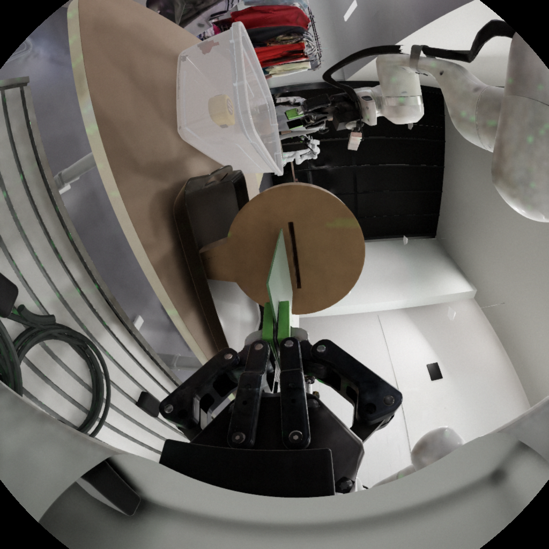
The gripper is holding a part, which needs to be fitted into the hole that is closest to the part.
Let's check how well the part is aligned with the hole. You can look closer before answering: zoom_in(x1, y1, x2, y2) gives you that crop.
zoom_in(220, 200, 370, 350)
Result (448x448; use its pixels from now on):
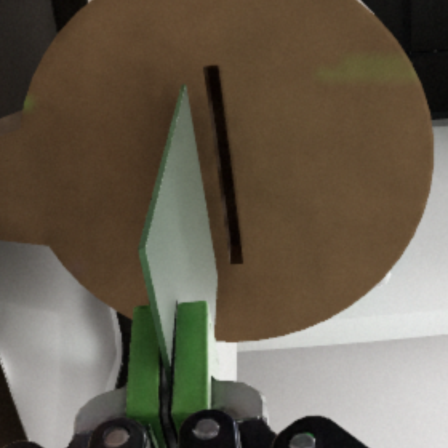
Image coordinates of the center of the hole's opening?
(224, 170)
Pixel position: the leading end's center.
(200, 185)
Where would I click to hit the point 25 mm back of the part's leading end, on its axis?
(197, 215)
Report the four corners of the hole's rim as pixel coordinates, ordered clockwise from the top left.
(203, 66), (218, 64), (243, 263), (229, 264)
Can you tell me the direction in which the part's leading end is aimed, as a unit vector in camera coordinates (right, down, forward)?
[0.10, -0.45, 0.89]
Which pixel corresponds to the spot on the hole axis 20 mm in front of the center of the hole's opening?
(222, 191)
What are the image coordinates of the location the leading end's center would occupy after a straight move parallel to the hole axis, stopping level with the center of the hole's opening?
(202, 174)
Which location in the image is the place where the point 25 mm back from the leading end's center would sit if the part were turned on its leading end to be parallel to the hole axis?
(196, 215)
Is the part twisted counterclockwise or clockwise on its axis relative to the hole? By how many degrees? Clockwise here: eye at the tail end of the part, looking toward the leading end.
1.0 degrees counterclockwise
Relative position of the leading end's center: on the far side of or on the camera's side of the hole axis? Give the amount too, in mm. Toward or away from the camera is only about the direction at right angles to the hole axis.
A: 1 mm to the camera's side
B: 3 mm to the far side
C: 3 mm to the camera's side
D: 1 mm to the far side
B
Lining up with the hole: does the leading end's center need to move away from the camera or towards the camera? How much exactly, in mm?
3 mm towards
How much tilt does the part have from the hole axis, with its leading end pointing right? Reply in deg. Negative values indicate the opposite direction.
-1.0
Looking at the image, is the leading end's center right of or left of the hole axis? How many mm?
8 mm left
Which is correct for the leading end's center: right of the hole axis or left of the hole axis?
left
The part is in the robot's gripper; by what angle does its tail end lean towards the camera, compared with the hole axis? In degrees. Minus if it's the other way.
0.0
